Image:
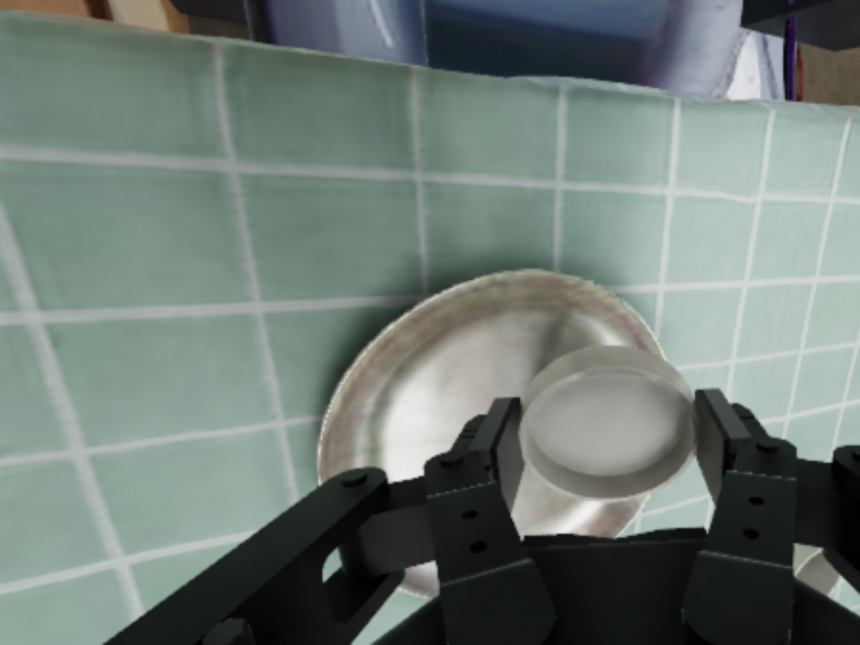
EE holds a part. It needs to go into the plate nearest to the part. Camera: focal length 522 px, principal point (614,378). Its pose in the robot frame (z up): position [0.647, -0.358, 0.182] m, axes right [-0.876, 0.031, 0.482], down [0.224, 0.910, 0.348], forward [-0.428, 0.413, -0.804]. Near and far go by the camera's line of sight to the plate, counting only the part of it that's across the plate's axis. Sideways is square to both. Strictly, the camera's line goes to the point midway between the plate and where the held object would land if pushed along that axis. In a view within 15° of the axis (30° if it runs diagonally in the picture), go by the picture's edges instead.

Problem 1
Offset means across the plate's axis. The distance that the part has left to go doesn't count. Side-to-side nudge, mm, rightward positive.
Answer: -28 mm
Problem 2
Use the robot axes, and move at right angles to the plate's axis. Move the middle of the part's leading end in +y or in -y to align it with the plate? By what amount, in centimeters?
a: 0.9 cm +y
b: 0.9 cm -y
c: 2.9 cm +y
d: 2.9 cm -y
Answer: c
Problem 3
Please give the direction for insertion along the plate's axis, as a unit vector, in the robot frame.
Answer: [0.00, 0.00, -1.00]
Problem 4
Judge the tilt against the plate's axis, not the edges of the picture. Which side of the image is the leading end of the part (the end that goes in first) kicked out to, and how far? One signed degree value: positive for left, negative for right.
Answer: -29°
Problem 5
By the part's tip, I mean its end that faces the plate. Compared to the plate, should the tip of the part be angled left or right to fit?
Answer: Left.
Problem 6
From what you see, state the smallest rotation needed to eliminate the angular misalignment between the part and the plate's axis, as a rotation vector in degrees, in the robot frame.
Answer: [12, -26, 0]
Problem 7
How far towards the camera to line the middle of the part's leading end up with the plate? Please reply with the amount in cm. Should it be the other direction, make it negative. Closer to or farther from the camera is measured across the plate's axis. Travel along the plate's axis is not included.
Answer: -1.7
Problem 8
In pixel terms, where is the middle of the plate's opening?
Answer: (523,447)
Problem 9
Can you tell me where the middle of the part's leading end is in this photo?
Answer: (608,416)
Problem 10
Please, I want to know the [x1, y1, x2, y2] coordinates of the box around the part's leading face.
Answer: [521, 344, 694, 475]
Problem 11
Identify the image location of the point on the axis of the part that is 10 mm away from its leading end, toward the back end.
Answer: (609,438)
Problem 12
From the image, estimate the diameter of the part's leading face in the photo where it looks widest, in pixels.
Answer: 172
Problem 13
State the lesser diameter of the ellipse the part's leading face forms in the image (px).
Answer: 131
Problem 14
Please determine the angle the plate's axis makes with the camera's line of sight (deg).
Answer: 35
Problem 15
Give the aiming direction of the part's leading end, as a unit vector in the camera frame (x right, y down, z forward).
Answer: [-0.05, -0.59, 0.81]
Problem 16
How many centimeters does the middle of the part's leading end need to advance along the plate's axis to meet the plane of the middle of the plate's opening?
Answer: 4.3 cm
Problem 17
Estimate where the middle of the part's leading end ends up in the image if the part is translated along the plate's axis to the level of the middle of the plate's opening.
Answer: (554,369)
